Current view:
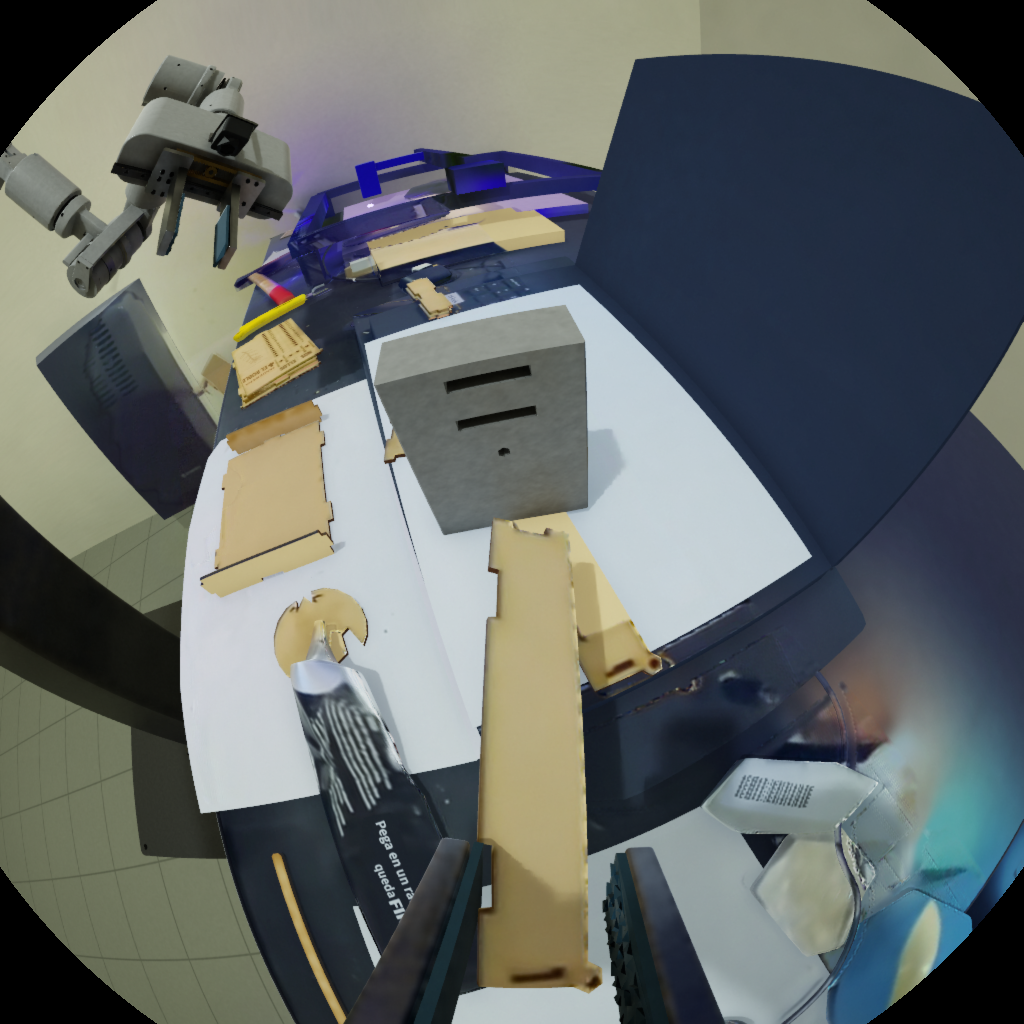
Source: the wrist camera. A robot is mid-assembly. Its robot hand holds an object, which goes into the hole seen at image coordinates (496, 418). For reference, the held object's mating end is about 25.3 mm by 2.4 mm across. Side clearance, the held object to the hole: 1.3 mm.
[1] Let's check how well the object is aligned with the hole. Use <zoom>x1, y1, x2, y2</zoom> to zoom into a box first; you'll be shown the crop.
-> <zoom>210, 330, 730, 850</zoom>
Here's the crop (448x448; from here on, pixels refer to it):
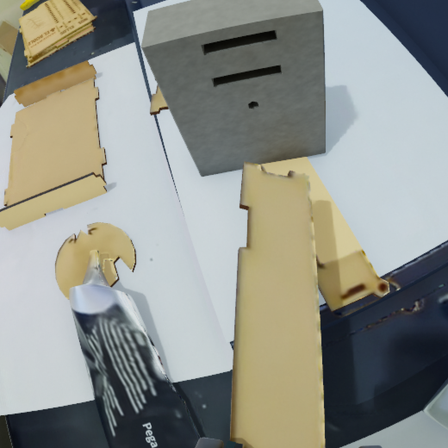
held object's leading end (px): (276, 169)
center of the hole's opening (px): (246, 76)
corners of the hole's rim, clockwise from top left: (211, 78), (280, 64), (281, 74), (214, 87)
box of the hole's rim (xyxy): [211, 64, 281, 87]
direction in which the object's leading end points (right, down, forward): [0.02, -0.75, 0.66]
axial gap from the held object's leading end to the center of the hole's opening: 35.5 mm
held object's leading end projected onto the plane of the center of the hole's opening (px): (263, 102)
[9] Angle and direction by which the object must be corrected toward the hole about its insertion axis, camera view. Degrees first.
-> 23° counterclockwise
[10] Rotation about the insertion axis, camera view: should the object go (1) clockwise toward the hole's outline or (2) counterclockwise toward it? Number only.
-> 2
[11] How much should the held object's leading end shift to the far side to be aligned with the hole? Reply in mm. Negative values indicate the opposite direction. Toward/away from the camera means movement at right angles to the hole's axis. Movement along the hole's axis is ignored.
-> -16.2
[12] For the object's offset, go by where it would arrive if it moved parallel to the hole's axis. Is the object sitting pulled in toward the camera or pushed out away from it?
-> Pushed out away from the camera, 16.2 mm.
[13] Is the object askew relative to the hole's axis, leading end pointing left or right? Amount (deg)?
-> right, 8°
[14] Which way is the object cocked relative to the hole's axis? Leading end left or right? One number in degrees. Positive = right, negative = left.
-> +8
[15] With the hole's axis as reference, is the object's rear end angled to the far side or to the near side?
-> near side
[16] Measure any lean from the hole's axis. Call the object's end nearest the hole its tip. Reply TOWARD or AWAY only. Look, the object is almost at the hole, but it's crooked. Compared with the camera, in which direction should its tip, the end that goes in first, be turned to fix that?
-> TOWARD
